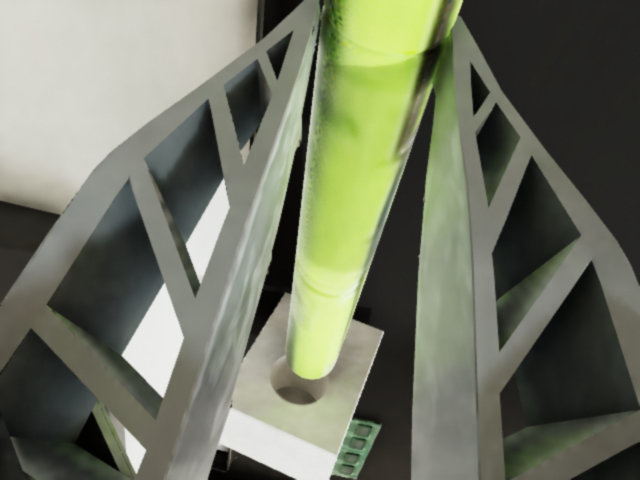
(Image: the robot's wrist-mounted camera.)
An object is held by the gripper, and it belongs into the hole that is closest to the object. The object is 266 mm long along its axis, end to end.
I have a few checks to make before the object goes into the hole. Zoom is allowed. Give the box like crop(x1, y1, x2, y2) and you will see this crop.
crop(130, 190, 420, 480)
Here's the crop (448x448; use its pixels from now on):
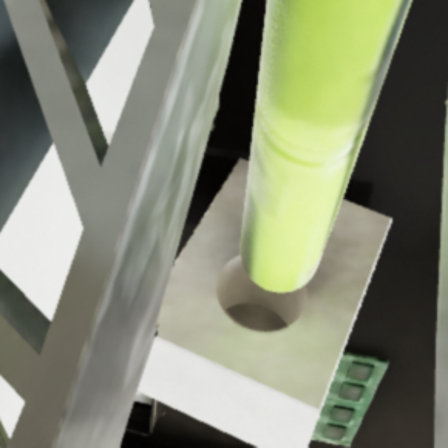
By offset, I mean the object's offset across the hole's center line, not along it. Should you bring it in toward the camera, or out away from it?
In toward the camera
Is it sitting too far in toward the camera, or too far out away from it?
Too far out away from it
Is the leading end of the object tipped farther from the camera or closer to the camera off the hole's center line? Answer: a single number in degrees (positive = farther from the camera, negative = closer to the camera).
15.3
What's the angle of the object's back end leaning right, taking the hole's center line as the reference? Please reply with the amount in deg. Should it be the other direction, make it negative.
-0.1
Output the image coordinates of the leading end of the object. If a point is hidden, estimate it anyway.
[280, 255]
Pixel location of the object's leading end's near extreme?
[271, 292]
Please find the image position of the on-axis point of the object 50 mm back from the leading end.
[303, 157]
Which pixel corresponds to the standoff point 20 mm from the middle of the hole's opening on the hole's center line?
[272, 238]
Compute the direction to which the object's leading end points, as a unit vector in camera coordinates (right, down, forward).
[-0.10, 0.55, 0.83]
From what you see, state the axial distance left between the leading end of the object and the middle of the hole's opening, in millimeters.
6 mm
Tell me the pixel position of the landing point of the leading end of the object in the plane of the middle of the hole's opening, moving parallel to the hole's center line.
[276, 270]
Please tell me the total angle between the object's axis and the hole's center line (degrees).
15.3°
